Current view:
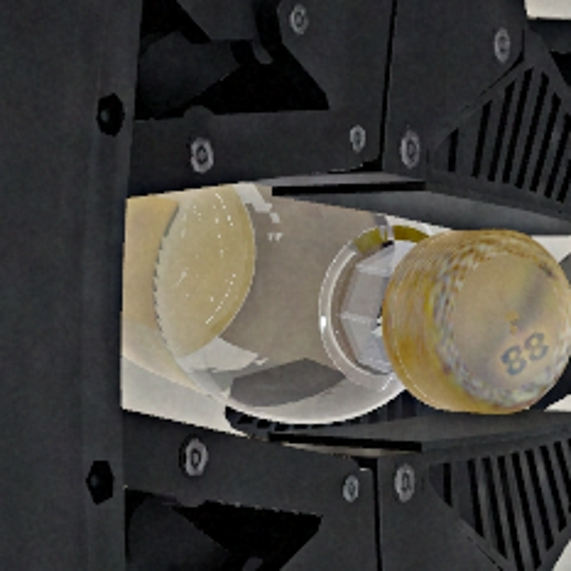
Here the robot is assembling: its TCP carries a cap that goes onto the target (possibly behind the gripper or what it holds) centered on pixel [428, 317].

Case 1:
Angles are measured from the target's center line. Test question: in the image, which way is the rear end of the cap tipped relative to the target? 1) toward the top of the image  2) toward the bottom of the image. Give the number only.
1
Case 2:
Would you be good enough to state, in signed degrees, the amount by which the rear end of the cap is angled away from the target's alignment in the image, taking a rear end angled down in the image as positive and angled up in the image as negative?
-5°
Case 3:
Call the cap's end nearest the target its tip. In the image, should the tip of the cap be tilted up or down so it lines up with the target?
up
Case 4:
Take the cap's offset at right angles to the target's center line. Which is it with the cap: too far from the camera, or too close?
Too close to the camera, 2 mm.
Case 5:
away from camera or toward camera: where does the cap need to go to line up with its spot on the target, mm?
away from camera, 2 mm
